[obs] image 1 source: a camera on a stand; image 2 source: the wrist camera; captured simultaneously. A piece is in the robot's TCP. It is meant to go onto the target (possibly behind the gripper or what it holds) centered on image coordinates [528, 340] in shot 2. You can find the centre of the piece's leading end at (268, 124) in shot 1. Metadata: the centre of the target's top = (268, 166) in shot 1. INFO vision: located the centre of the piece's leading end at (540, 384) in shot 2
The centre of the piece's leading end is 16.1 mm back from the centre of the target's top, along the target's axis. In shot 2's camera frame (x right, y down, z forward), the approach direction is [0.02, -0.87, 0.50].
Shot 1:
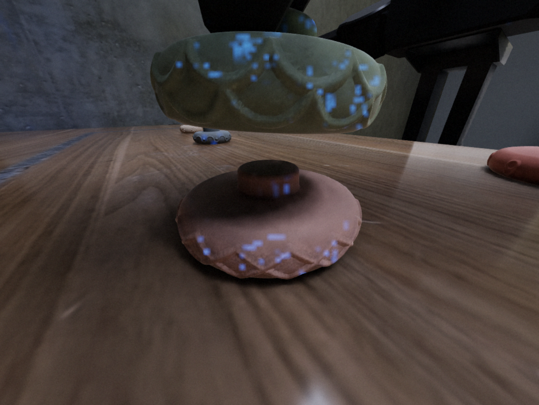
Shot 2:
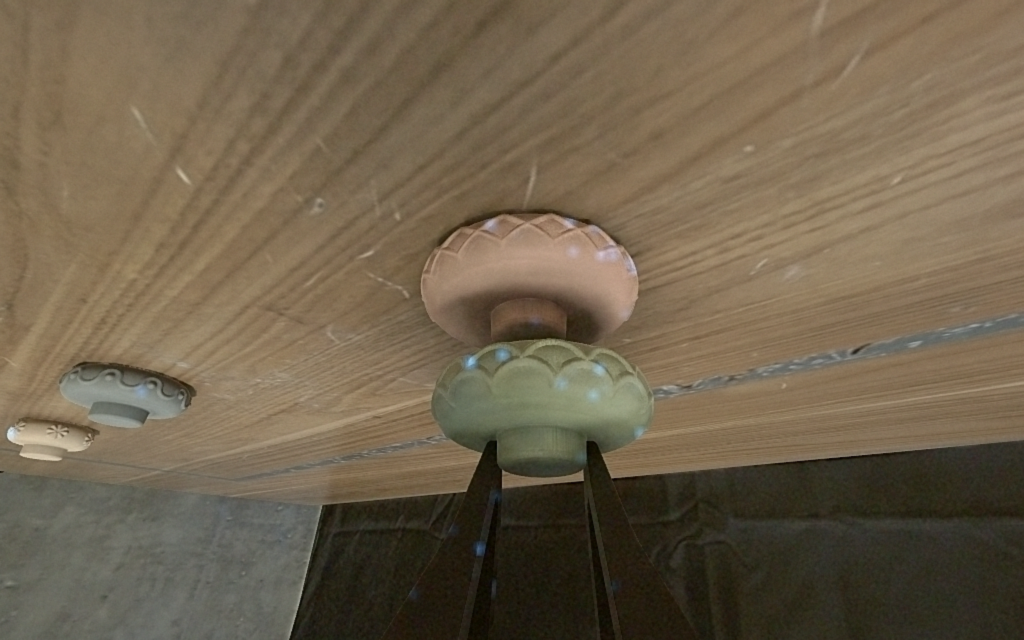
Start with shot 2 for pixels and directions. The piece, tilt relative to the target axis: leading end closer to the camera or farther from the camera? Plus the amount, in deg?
farther, 3°
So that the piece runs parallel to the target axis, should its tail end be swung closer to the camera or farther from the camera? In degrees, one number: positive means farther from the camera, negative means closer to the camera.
3
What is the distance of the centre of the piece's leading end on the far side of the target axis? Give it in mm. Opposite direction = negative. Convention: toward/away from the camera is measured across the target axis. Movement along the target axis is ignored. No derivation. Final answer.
-0.6
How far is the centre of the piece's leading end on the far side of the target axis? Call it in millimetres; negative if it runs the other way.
-0.6
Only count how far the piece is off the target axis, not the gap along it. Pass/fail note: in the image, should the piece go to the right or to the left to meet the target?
To the left
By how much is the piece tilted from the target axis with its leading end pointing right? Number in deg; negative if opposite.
0
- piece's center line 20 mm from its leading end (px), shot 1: (271, 53)
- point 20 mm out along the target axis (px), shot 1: (267, 112)
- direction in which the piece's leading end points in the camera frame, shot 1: [-0.04, 0.89, 0.45]
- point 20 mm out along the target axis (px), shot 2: (528, 396)
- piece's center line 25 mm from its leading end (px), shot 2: (541, 463)
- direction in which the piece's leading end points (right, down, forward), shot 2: [0.03, -0.84, 0.55]
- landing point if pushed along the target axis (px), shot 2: (539, 339)
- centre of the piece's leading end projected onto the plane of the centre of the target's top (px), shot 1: (269, 168)
